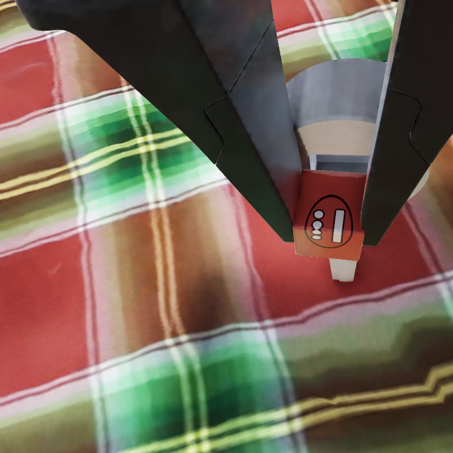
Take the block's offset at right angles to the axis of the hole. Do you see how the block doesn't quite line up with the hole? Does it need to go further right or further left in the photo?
It needs to go further right.
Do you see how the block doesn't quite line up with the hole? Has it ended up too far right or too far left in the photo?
It's ended up too far left.
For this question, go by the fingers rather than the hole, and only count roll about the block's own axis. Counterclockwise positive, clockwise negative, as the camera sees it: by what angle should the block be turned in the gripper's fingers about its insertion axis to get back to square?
6°
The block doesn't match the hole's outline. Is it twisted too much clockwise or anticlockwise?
clockwise
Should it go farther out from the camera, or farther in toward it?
Farther out from the camera, 1.5 mm.
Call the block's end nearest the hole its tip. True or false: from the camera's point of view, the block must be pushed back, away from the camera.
True
